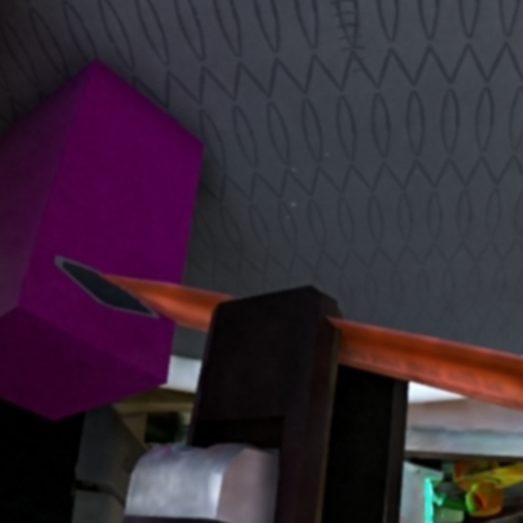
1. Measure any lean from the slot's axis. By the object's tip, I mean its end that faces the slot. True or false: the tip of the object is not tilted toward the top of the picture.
False
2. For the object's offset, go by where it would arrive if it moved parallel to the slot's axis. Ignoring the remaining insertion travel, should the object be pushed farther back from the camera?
Yes.
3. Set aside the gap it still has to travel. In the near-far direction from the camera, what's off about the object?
It's too near the camera.
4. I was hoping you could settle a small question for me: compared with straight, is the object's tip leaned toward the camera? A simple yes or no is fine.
No
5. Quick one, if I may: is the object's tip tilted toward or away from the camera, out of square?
Away
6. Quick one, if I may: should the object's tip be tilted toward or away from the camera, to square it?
Toward
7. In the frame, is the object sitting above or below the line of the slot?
Below
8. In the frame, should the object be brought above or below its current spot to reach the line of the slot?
Above
